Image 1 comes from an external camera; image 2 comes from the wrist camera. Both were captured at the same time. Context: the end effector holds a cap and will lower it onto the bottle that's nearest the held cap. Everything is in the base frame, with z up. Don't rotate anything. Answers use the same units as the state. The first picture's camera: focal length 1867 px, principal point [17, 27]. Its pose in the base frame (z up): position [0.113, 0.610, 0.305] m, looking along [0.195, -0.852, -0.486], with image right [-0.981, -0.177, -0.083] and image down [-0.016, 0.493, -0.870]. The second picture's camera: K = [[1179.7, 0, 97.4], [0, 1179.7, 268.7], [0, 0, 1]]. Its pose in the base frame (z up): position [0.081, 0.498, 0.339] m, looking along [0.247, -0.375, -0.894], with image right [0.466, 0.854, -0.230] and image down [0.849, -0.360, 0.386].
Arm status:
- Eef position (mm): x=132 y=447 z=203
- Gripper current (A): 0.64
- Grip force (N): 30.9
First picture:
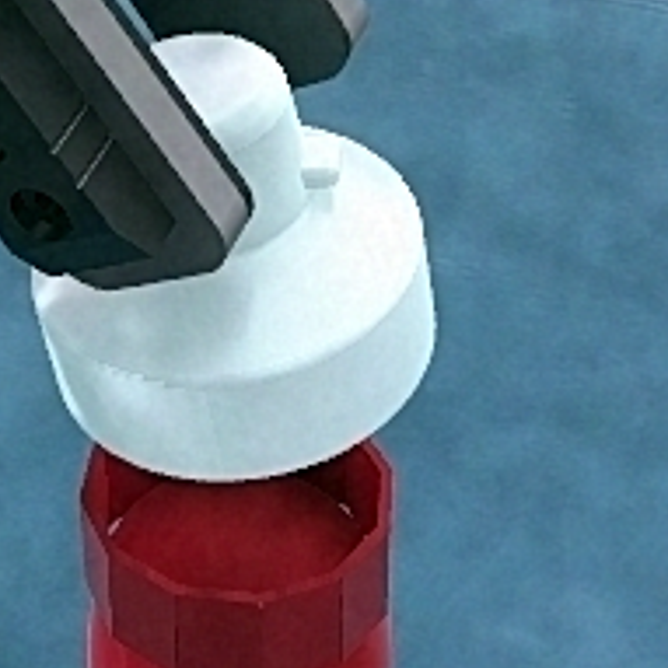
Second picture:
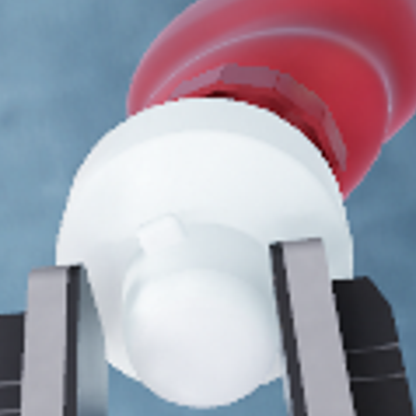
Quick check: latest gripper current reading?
0.64 A
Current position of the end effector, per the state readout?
x=132 y=447 z=203
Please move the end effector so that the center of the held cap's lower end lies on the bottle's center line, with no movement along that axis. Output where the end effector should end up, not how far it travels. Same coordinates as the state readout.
x=133 y=449 z=203
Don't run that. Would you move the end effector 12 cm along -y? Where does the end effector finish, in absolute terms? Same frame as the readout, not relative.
x=132 y=327 z=203
